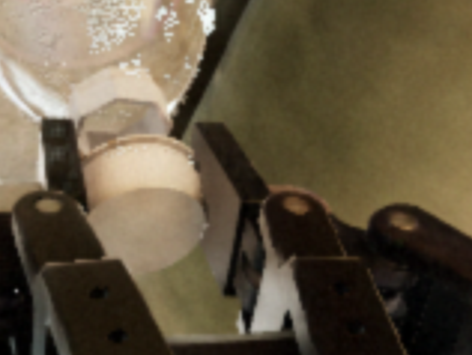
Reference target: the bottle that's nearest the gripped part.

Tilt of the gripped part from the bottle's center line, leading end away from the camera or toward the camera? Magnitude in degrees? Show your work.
If it were straight, the gripped part would be seen about 51° from end-on
It's seen about 46° from end-on
Its back end leans 51 - 46 = 5° toward the camera, so its leading end points away from the camera
So: away, 5°

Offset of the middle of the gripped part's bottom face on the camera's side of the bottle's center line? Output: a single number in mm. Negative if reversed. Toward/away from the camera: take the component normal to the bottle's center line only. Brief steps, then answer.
Leading end at (132, 186), bottle at (121, 135)
Gap along the axis ≈ 20.2 mm
Pushed straight on, it lands at (115, 121)
Its miss has a component of 15.1 px toward the camera
Scale that way ≈ 2.95 px/mm
Offset = 15.1 / 2.95 = 5.1 mm
So: 5.1
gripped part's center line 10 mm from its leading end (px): (141, 220)
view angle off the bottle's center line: 47°
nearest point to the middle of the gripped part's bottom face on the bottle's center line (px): (138, 200)
